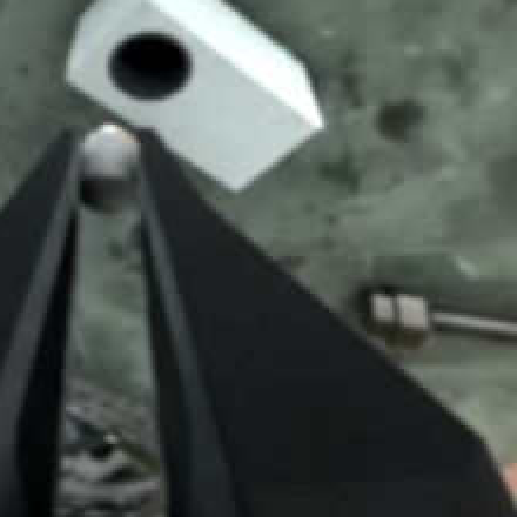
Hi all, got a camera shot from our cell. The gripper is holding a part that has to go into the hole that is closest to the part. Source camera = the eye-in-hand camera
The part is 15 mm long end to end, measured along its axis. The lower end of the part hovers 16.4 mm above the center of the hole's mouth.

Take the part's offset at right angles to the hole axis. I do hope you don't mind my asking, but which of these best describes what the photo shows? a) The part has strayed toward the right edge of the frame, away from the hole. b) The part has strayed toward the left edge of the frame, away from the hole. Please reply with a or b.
b

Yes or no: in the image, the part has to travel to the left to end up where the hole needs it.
No

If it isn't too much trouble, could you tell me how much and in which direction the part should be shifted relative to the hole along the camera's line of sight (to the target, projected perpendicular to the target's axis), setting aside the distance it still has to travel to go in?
7.9 mm toward the camera

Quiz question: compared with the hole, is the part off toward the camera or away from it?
Away from it

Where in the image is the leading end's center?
(110, 139)

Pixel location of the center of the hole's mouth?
(150, 67)

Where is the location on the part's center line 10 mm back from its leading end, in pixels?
(106, 175)

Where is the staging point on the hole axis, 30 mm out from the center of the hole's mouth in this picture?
(144, 161)

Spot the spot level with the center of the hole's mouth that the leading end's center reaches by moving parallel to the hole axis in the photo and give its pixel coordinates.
(117, 92)

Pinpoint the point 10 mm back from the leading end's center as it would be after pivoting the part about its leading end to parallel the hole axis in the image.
(106, 174)
